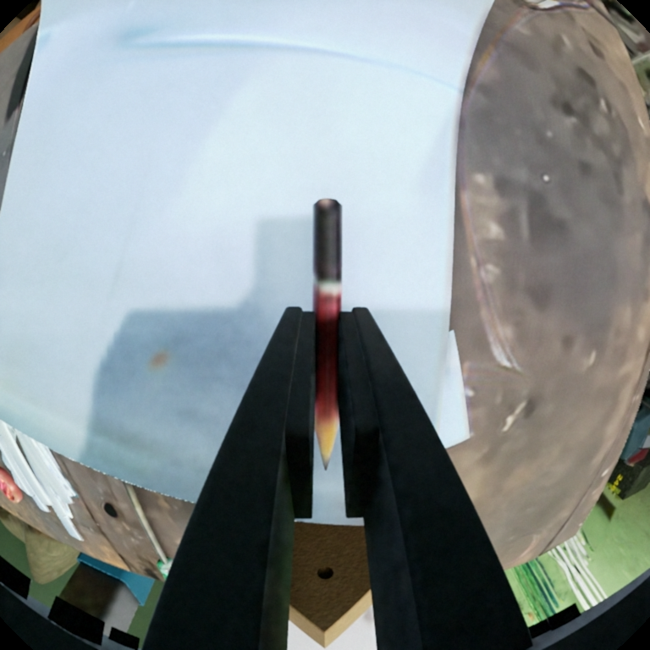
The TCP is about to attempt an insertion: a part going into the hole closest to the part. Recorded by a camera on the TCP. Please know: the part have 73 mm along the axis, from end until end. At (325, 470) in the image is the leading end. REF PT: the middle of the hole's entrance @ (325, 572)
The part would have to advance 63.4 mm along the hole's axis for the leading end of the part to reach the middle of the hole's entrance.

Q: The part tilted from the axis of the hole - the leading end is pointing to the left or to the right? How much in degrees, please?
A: left, 1 degree
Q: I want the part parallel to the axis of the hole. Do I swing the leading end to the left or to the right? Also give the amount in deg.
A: right, 1 degree
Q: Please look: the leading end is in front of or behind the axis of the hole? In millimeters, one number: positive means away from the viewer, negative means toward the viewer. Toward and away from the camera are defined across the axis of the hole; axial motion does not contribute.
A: -1.6
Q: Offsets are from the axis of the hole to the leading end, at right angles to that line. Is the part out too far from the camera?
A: No
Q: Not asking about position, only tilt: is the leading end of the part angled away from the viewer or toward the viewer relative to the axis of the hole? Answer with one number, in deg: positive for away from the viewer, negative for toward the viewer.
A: -6
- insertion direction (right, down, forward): [0.00, 0.97, 0.23]
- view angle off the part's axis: 55 degrees
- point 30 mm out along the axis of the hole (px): (325, 533)
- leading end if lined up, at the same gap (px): (324, 466)
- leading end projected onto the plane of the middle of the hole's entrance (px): (326, 575)
